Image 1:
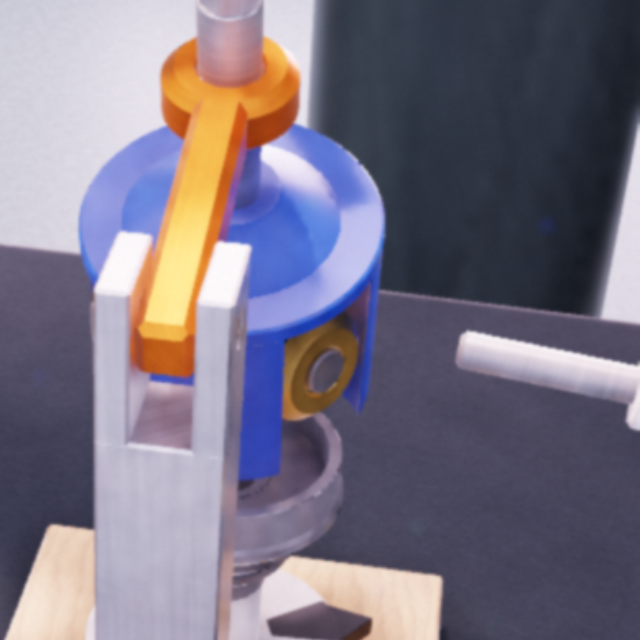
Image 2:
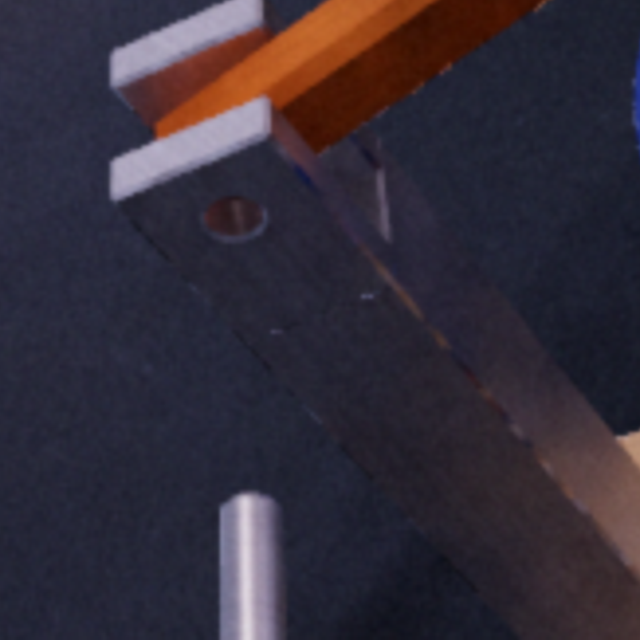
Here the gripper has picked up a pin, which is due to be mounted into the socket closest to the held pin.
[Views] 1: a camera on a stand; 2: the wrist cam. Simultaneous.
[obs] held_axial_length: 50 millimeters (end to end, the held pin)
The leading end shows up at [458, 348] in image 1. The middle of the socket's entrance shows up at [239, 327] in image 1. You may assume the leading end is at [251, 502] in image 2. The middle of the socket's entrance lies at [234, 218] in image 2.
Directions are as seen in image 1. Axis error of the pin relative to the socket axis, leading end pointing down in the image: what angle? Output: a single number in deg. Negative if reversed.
-5.4
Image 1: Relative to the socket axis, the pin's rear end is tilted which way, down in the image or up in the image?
down
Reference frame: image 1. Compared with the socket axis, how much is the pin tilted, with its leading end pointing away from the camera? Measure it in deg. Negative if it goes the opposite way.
1.3
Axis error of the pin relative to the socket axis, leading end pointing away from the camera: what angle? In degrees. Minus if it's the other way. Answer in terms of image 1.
1.3
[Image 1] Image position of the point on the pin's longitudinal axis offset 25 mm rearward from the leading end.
[616, 381]
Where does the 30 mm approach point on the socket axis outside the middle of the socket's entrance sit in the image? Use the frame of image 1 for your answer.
[425, 348]
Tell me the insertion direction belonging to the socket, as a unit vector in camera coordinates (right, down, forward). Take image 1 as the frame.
[-0.98, -0.12, 0.17]
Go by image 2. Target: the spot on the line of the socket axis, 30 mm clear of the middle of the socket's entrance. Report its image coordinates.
[245, 460]
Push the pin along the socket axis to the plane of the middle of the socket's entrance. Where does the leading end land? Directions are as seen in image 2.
[237, 214]
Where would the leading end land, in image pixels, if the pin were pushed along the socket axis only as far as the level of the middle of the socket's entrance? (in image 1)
[240, 323]
